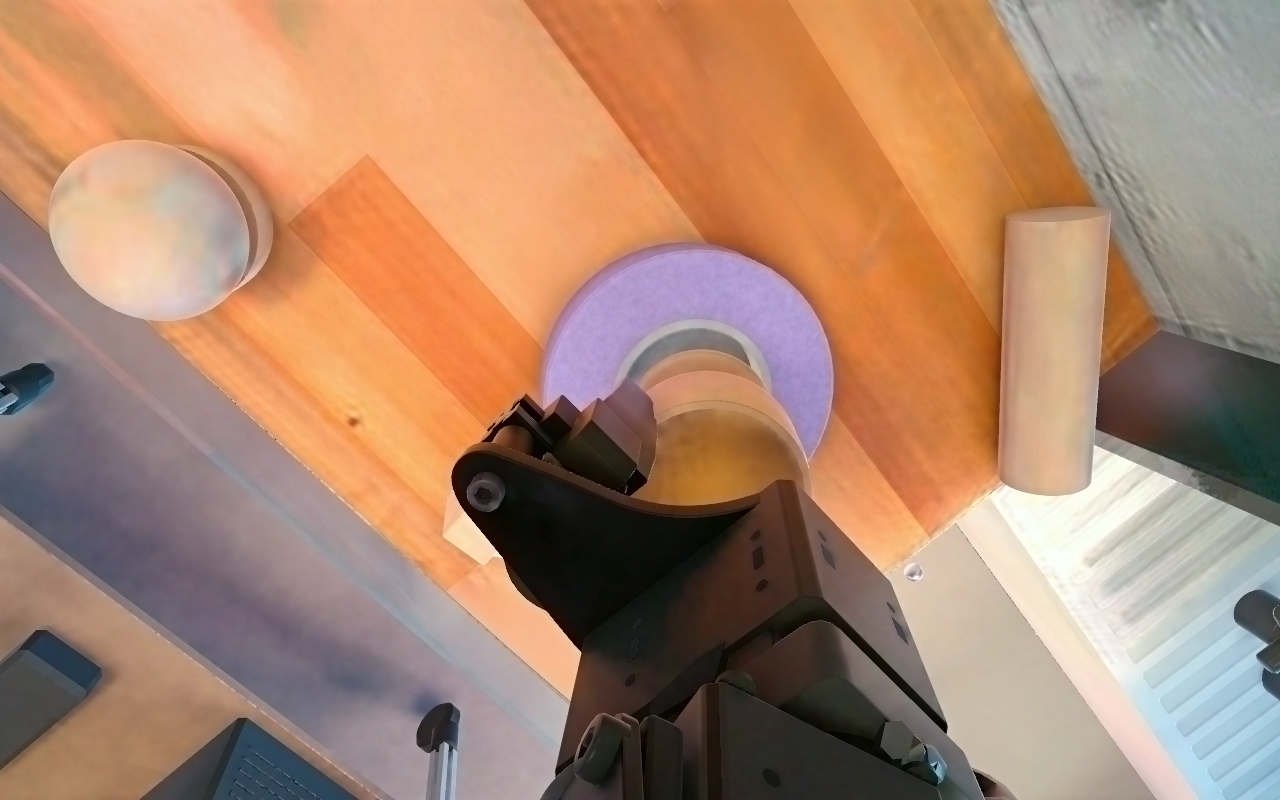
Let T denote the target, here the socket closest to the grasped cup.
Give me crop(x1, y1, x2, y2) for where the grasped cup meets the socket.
crop(540, 230, 820, 510)
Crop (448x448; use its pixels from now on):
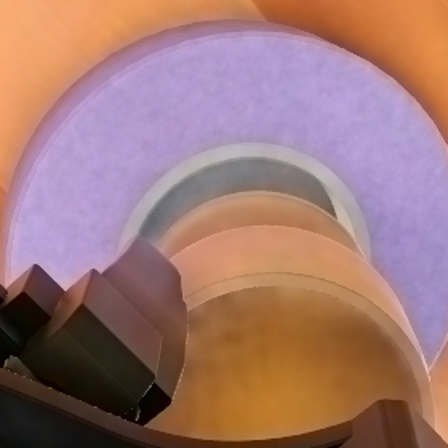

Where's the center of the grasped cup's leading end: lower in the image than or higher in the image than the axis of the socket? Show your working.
Leading end at [256, 304], socket at [244, 271]
Gap along the axis ≈ 10.6 mm
Pushed straight in, it lands at [243, 286]
Its miss has a component of 14.4 px toward the bottom of the picture
Scale that way ≈ 5.0 px/mm
Offset = 14.4 / 5.0 = 2.9 mm
Answer: lower

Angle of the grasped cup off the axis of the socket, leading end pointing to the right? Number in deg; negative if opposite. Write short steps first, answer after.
Leading end at [256, 304]
50 mm back along its center line: [270, 413]
If it were straight, that would be at [338, 418]
The difference has a component of 66.7 px to the left
At about 6.66 px/mm, that's 66.7 / 6.66 = 10.0 mm
Its back end leans asin(10.0 / 50) = 12° that way, so its leading end points to the right
Answer: +12

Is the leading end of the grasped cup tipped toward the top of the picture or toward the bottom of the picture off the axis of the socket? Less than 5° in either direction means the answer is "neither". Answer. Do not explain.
neither

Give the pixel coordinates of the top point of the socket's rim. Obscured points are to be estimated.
[247, 156]

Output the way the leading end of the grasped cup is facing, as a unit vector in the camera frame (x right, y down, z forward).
[0.03, -0.29, 0.96]

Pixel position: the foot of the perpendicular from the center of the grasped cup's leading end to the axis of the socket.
[258, 289]
